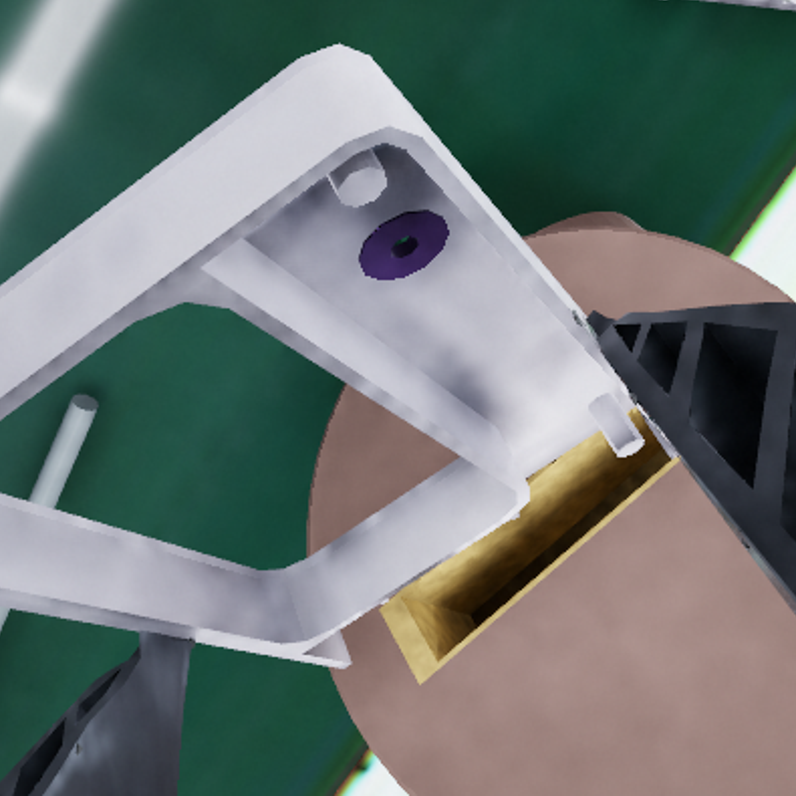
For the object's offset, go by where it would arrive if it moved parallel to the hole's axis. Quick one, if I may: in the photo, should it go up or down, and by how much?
Up, 8.6 mm

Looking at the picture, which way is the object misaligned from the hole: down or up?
Down

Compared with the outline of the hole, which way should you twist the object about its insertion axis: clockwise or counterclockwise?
Twist it counterclockwise.

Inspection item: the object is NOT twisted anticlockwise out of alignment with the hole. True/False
True

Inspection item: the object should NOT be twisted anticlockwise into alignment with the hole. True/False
False

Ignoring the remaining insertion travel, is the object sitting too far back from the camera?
Yes.
